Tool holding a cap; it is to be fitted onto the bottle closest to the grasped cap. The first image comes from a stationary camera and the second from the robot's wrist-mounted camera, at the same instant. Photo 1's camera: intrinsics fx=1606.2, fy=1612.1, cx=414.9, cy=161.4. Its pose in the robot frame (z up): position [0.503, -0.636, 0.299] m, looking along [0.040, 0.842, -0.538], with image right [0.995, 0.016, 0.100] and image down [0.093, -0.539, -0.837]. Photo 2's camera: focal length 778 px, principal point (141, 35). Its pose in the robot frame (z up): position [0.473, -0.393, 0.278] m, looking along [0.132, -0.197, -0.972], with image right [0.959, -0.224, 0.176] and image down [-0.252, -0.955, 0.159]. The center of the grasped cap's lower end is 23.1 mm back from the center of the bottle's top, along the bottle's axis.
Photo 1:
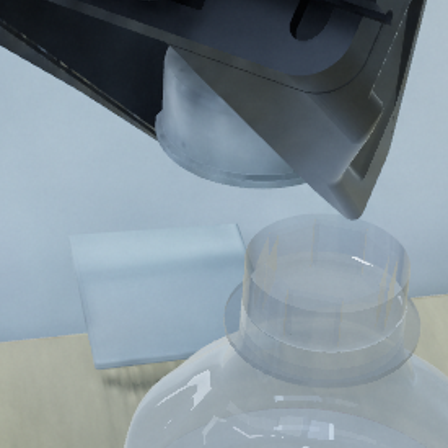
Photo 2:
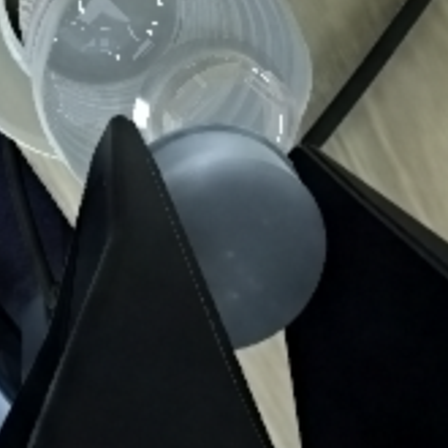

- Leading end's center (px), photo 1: (257, 130)
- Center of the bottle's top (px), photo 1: (328, 259)
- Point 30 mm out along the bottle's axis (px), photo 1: (343, 88)
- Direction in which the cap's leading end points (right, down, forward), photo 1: [-0.09, 0.82, 0.57]
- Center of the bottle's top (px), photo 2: (232, 135)
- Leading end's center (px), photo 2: (205, 219)
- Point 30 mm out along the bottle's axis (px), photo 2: (297, 200)
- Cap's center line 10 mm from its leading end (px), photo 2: (225, 252)
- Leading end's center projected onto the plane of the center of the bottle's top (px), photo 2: (171, 166)
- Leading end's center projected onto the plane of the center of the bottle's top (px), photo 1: (250, 261)
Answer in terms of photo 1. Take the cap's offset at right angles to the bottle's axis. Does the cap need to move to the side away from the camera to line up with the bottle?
Yes
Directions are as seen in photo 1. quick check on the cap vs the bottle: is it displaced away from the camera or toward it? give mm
toward the camera, 1.8 mm
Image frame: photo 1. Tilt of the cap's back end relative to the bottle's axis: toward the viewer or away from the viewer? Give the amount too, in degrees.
1.8 deg toward
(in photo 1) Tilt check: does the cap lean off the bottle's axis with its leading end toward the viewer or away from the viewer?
Away
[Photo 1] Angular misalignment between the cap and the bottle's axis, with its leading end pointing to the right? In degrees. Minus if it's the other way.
0.5
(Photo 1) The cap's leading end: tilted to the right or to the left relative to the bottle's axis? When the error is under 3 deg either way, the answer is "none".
none
